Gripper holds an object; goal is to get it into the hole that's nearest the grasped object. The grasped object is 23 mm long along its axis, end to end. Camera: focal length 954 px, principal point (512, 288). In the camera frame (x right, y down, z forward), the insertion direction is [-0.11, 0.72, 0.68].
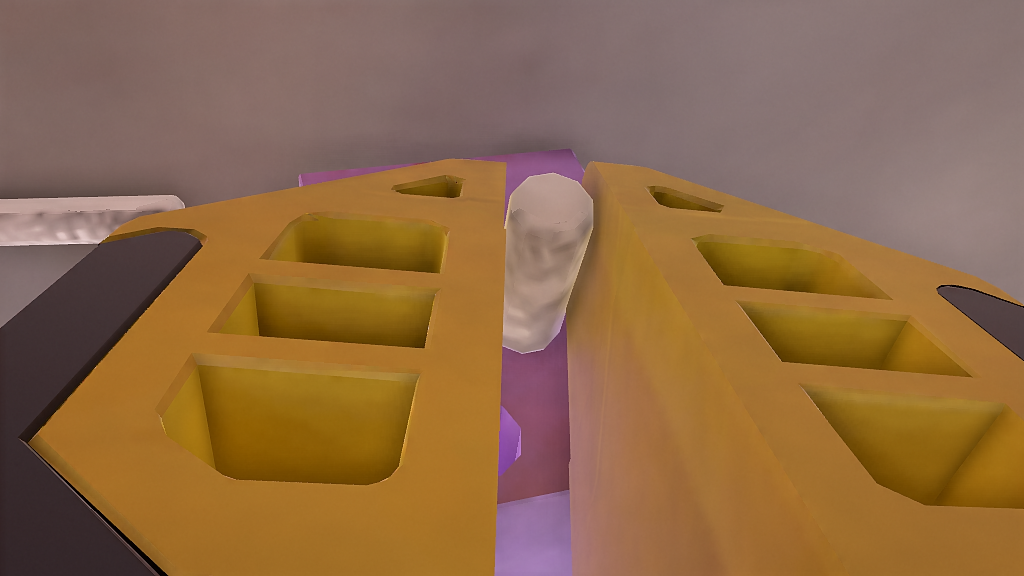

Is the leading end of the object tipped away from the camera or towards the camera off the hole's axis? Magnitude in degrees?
Away, 15 deg
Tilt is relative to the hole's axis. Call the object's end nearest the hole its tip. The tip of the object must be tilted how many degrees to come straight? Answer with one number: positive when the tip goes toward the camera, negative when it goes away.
+15°
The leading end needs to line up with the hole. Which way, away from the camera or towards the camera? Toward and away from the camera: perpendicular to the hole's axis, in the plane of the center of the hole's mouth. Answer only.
Towards
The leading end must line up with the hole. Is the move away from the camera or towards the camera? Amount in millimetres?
Towards, 2 mm
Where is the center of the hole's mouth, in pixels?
(471, 437)
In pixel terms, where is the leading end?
(522, 326)
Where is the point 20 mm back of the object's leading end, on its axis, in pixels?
(549, 220)
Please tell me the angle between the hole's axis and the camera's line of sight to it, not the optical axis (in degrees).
38 deg
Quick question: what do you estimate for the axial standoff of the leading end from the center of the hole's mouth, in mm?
18 mm
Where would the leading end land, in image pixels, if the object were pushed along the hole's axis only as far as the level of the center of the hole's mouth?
(506, 427)
